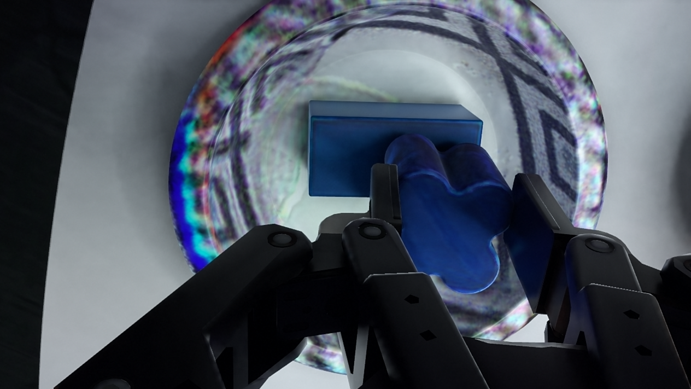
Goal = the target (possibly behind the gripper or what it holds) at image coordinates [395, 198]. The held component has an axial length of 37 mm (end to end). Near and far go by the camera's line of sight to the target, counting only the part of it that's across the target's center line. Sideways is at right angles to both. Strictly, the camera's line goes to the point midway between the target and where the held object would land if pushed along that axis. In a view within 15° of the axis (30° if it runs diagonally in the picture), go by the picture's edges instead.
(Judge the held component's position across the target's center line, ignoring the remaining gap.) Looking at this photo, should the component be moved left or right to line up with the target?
It should be moved left.

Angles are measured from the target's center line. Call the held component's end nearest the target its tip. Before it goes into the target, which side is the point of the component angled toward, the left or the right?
It's angled toward the right.

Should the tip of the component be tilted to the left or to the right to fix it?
The tip should be tilted to the left.

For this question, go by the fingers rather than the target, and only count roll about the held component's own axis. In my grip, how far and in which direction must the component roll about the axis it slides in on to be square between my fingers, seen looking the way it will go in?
6° counterclockwise

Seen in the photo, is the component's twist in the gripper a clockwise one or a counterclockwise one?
It's a clockwise twist.
